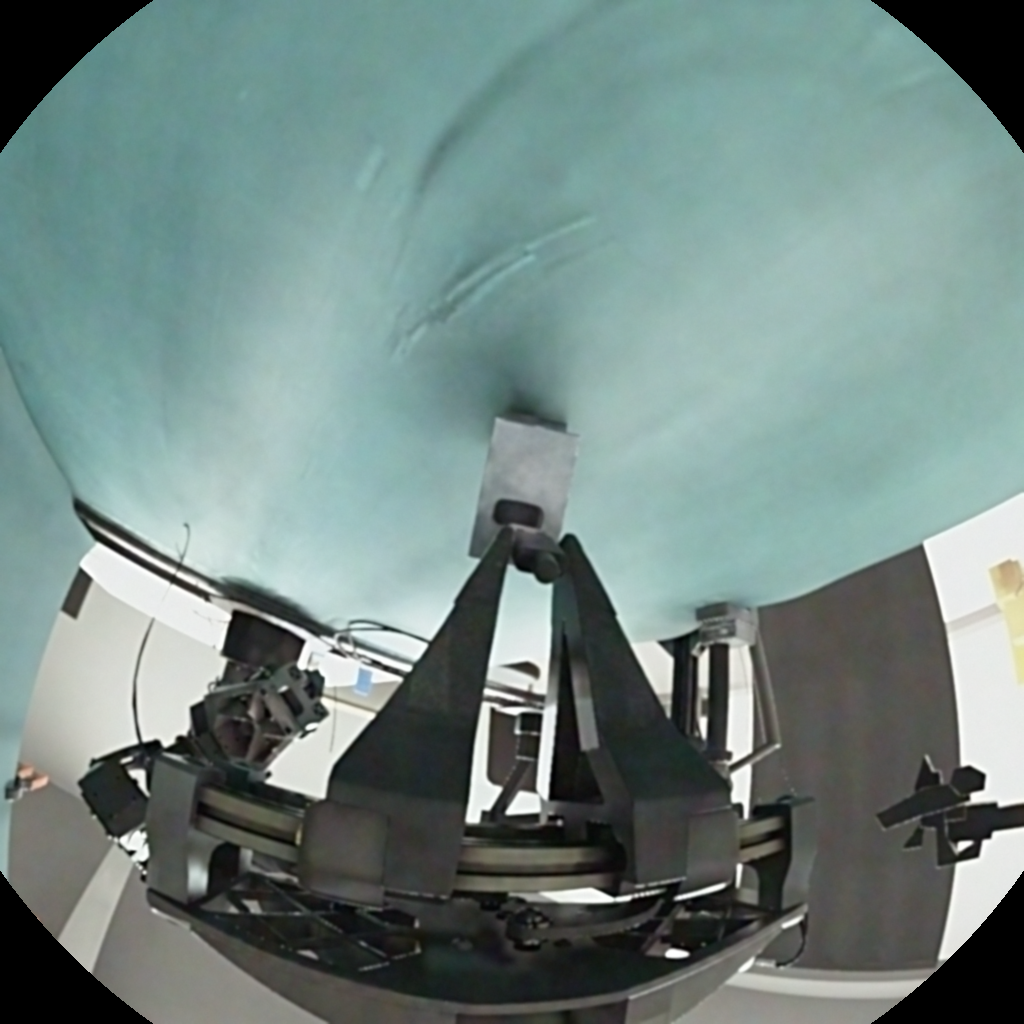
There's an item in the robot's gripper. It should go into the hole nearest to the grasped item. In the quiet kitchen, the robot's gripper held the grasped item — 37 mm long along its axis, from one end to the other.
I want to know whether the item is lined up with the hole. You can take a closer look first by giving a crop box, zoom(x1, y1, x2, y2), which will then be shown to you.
zoom(450, 500, 580, 630)
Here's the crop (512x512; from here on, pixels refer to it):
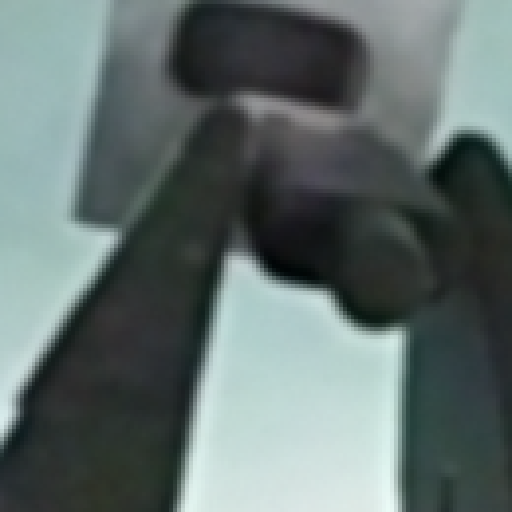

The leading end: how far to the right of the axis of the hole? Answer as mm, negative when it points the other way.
2.5

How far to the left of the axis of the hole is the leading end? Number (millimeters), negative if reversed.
-2.5

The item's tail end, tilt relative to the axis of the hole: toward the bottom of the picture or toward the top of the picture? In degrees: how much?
down, 12°

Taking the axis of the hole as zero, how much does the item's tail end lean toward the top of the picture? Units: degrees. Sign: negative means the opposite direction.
-12

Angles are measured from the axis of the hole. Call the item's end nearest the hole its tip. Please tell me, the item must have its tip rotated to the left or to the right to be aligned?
To the right.

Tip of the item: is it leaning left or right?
Left.

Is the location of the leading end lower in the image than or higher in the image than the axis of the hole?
lower

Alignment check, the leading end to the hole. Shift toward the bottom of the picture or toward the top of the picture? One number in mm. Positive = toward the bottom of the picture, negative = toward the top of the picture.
-5.6

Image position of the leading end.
(298, 131)

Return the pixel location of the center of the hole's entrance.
(266, 63)

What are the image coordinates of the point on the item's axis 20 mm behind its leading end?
(337, 205)

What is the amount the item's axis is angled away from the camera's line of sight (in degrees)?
17°

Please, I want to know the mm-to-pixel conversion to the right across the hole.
11.8

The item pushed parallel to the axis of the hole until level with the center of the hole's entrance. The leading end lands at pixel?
(296, 129)

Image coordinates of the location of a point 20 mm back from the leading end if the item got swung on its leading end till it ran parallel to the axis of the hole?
(310, 149)
